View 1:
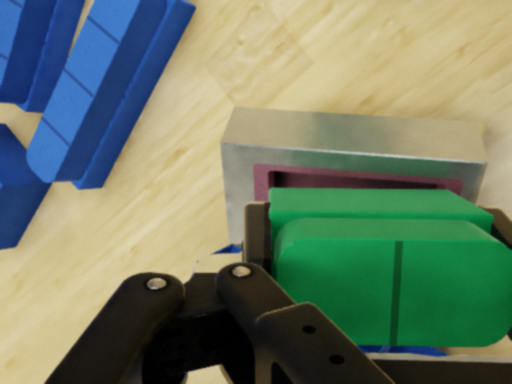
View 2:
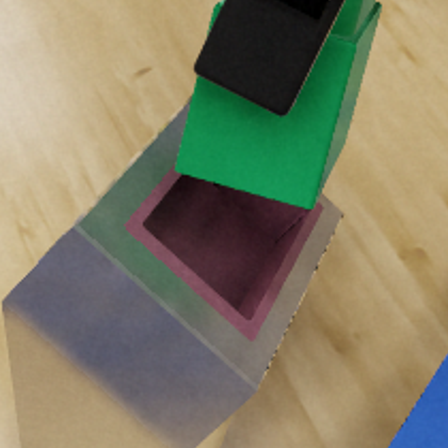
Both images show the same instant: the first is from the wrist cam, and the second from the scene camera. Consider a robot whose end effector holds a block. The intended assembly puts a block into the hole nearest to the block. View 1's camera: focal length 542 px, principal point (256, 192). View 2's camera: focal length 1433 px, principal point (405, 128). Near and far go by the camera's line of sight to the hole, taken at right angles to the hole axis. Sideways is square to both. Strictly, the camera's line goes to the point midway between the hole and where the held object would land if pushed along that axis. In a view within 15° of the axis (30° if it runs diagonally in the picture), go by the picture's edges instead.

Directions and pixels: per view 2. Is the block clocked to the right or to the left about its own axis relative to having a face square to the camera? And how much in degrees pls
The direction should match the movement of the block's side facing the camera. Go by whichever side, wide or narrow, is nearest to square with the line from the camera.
left, 6°
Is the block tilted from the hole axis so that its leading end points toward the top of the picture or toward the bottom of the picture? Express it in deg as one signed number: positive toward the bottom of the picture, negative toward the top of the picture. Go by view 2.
+29
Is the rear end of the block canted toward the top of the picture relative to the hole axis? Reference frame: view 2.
yes
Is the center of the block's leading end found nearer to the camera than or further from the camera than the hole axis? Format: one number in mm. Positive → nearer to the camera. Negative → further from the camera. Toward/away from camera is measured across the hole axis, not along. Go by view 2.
-2.1
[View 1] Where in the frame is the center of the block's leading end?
(357, 232)
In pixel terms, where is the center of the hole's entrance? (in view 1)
(351, 210)
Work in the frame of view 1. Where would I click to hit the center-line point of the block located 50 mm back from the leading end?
(388, 281)
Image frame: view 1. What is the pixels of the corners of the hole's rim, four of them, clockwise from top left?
(268, 170), (446, 184), (430, 248), (269, 232)
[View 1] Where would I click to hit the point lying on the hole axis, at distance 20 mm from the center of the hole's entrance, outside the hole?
(349, 247)
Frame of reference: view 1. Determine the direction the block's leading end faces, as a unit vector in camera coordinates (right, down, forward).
[0.02, -0.19, 0.98]
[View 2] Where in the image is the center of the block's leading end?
(267, 155)
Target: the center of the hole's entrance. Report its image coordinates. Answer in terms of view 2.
(234, 215)
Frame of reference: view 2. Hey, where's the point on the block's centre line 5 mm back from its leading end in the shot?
(272, 136)
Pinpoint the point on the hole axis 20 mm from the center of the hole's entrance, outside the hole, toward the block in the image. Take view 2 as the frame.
(288, 162)
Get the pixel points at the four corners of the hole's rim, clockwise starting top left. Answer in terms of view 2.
(221, 124), (312, 208), (249, 322), (141, 224)
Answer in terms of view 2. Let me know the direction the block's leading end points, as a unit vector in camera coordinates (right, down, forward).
[-0.26, 0.94, 0.23]
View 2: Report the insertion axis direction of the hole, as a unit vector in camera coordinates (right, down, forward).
[-0.67, 0.65, 0.35]
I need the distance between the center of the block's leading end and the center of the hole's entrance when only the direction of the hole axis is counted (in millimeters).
16.2 mm
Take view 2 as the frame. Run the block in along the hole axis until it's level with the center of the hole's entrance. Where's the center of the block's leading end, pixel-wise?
(223, 199)
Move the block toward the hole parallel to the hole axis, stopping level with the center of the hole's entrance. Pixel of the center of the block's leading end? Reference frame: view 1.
(358, 202)
